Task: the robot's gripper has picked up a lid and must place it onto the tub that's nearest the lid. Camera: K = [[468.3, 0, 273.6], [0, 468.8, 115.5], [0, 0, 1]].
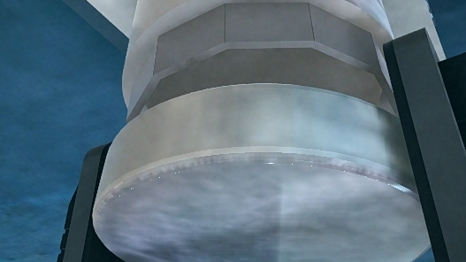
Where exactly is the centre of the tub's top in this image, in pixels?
(266, 140)
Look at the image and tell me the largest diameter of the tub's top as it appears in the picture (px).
275
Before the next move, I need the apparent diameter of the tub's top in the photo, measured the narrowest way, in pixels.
164
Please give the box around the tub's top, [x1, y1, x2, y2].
[127, 39, 403, 205]
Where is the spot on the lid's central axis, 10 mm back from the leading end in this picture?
(267, 231)
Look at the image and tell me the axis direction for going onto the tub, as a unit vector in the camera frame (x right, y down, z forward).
[-0.06, -0.78, 0.63]
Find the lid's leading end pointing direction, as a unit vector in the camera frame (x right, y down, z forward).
[0.01, -0.81, 0.59]
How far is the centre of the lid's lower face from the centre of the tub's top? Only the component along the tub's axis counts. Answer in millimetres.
7 mm
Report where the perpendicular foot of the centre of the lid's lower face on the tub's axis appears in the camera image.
(268, 171)
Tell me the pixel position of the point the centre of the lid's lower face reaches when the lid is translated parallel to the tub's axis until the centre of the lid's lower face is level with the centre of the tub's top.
(266, 149)
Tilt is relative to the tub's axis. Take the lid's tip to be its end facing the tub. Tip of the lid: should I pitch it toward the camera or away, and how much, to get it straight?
Away, 2°
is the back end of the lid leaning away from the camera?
yes
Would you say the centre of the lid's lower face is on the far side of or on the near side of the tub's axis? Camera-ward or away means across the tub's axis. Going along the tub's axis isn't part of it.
Far side
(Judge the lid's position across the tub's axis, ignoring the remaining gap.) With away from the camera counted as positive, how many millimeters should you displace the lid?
-3 mm
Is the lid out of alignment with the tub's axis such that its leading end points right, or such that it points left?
Right
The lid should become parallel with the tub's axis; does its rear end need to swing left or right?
Right
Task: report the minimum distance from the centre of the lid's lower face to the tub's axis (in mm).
3
